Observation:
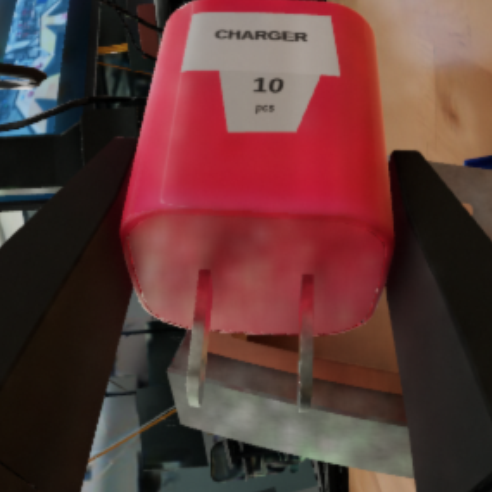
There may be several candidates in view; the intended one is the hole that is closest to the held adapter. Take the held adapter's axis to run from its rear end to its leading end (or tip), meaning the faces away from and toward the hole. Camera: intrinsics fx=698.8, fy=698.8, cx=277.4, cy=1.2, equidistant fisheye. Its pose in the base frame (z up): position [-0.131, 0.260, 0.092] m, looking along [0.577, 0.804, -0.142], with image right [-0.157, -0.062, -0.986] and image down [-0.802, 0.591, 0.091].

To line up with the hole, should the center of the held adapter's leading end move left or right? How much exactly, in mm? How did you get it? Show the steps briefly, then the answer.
Leading end at (263, 230), hole at (352, 273)
Gap along the axis ≈ 16.7 mm
Pushed straight in, it lands at (266, 293)
Its miss has a component of 85.7 px left
Scale that way ≈ 5.57 px/mm
Offset = 85.7 / 5.57 = 15.4 mm
=> right, 15.4 mm

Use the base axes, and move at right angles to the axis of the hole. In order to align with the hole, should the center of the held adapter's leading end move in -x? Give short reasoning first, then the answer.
Move right ≈ 15.4 mm, along [-0.20, -0.10, -0.98]
Move away from the camera ≈ 5.0 mm, along [0.88, 0.43, -0.22]
x: 15.4 × -0.2 + 5.0 × 0.88 = 1.3 mm
=> no

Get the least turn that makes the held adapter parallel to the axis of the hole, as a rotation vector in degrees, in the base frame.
[0, 0, 11]

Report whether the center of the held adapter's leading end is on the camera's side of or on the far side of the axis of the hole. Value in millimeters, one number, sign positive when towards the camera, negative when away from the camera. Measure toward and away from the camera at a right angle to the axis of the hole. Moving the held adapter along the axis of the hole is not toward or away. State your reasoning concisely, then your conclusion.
Leading end at (263, 230), hole at (352, 273)
Gap along the axis ≈ 16.7 mm
Pushed straight in, it lands at (266, 293)
Its miss has a component of 21.2 px towards the camera
Scale that way ≈ 4.23 px/mm
Offset = 21.2 / 4.23 = 5.0 mm
=> 5.0

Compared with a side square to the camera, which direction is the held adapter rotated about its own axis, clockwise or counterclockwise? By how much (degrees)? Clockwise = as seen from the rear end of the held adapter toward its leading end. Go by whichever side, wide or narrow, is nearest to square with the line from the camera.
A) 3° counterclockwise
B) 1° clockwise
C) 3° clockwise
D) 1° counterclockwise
C

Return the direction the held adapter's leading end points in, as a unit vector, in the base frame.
[-0.26, 0.96, 0.00]

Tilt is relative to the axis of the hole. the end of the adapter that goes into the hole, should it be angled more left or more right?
right

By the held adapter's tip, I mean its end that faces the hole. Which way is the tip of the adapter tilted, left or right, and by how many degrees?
Left, 2 degrees

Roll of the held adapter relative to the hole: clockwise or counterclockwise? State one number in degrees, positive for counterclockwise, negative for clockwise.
15

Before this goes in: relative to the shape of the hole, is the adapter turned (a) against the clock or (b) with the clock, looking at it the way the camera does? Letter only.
a

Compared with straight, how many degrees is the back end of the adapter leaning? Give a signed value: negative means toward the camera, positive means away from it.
-10°

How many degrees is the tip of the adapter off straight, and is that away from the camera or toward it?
10°, away from the camera
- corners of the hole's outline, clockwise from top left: (291, 188), (454, 215), (428, 377), (229, 336)
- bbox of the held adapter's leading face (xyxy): [173, 138, 342, 338]
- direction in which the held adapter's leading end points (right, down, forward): [-0.01, 0.78, 0.62]
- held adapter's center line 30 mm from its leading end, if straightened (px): (258, 78)
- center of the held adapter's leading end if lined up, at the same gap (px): (357, 210)
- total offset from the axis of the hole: 16.2 mm
